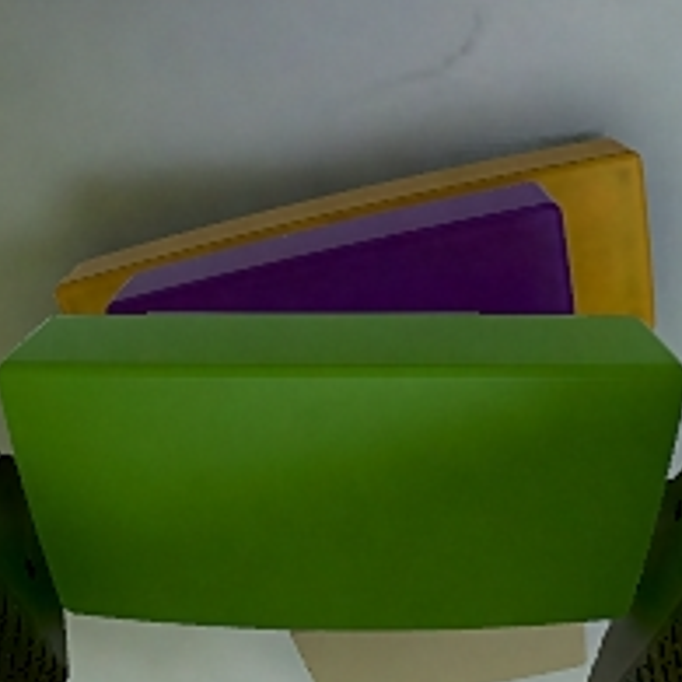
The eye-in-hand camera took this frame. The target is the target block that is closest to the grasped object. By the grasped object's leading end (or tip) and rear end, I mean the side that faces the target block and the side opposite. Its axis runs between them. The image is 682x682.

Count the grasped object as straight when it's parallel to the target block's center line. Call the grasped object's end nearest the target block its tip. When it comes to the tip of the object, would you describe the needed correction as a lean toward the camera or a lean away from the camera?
Toward

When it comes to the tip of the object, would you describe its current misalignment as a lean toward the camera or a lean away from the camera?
Away

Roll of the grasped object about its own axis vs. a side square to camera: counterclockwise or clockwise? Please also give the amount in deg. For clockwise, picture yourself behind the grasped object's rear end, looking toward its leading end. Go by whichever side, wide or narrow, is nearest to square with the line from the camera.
Counterclockwise, 4.4°

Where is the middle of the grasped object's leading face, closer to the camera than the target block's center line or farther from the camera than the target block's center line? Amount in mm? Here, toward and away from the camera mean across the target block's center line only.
Closer, 0.5 mm

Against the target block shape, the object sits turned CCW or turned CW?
CW

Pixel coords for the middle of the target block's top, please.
x=348, y=359

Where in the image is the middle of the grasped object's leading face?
x=342, y=445

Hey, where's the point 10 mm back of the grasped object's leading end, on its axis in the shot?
x=338, y=503

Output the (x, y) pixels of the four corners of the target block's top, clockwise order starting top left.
x=96, y=306, x=565, y=199, x=588, y=408, x=176, y=486

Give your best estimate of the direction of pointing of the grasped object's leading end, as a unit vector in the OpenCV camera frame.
[-0.01, -0.39, 0.92]

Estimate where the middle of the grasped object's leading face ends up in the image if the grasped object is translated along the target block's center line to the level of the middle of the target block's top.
x=348, y=356
